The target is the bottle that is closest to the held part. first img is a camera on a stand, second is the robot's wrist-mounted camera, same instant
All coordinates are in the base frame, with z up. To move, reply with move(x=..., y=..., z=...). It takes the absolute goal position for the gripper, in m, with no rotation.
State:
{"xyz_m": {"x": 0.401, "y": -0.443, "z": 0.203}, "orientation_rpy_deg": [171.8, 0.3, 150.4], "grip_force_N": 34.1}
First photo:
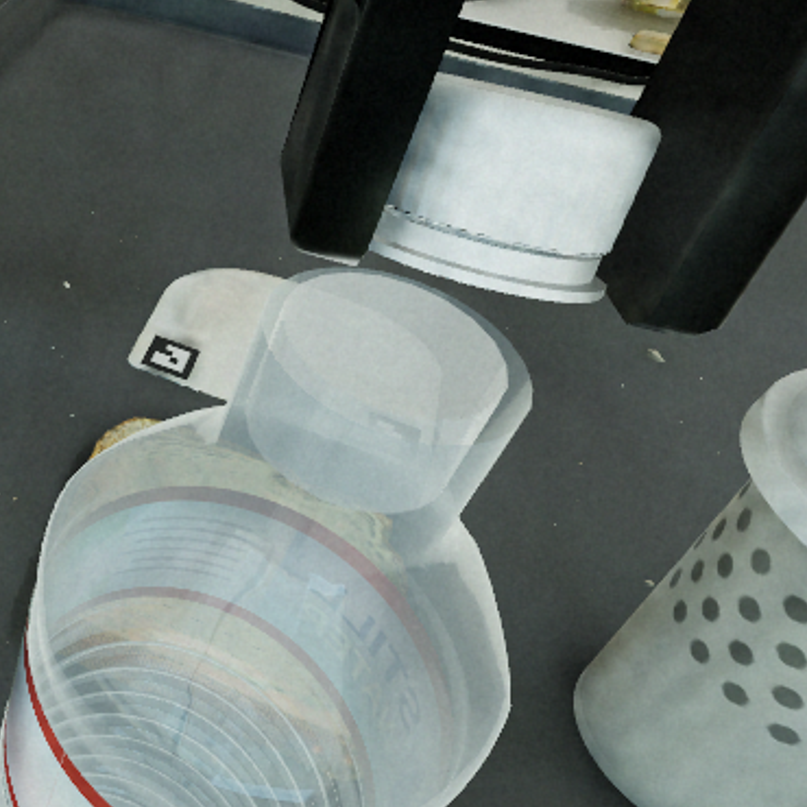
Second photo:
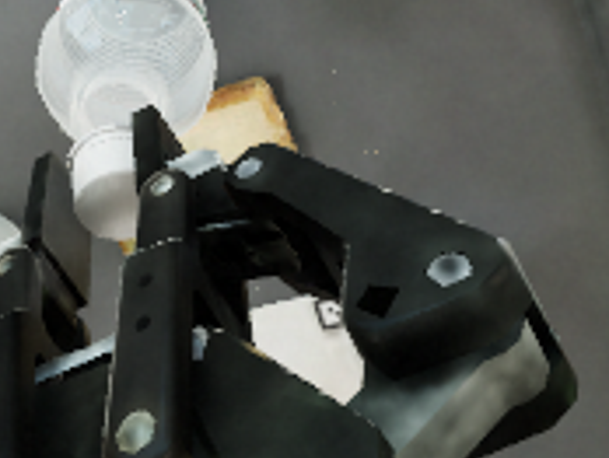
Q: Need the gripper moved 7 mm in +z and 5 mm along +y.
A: move(x=0.401, y=-0.438, z=0.210)
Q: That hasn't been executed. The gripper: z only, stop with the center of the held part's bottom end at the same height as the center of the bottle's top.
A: move(x=0.401, y=-0.443, z=0.197)
